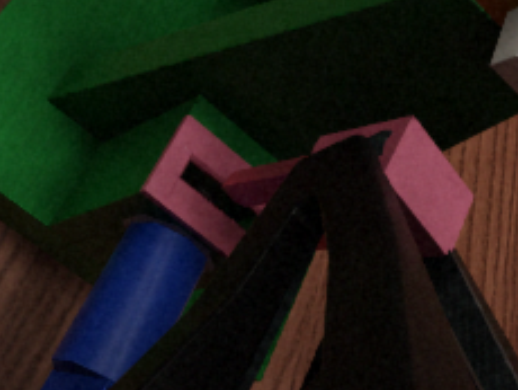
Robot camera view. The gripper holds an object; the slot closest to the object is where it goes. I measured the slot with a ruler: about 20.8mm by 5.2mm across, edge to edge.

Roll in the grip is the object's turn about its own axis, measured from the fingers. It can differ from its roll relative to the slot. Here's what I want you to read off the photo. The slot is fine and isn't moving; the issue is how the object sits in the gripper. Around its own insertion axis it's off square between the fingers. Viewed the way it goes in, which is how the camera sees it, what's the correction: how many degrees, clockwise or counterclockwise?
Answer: 7 degrees counterclockwise
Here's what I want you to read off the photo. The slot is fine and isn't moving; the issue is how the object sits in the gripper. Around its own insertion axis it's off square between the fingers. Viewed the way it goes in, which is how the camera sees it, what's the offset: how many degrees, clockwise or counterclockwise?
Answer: 7 degrees clockwise
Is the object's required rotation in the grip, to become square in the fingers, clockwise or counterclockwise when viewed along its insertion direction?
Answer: Counterclockwise
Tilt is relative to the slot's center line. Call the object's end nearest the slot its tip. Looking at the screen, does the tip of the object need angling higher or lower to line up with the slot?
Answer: Lower
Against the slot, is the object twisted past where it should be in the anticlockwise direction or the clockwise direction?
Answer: clockwise
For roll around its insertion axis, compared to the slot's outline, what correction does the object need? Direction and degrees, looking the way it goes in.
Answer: Counterclockwise 6°
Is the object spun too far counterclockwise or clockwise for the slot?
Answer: Clockwise
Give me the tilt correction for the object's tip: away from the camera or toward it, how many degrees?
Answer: Away from the camera, 5°
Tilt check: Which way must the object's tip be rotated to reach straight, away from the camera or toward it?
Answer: The tip must be rotated 5° away from the camera.
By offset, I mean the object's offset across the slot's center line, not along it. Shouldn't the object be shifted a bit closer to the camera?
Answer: No
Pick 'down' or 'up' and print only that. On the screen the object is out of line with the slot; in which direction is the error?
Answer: down
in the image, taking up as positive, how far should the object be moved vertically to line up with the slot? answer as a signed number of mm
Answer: +5.1 mm
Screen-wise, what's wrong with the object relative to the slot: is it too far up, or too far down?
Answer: It's too far down on the screen.
